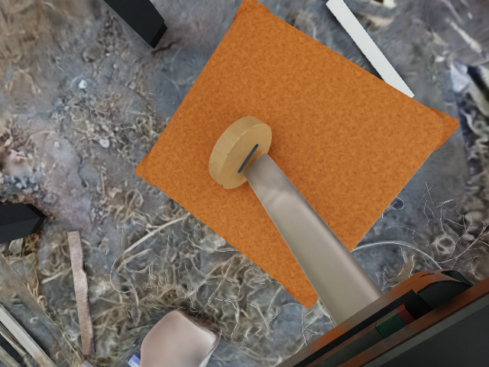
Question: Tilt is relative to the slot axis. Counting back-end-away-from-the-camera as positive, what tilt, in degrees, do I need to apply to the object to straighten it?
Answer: 26 degrees

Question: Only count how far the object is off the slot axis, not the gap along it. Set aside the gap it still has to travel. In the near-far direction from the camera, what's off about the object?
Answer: It's too far from the camera.

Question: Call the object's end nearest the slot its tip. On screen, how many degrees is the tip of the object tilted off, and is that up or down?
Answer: 12°, up

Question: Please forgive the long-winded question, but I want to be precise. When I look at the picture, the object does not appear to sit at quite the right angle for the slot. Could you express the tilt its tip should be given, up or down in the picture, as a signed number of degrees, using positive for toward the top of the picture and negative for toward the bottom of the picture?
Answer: -12°
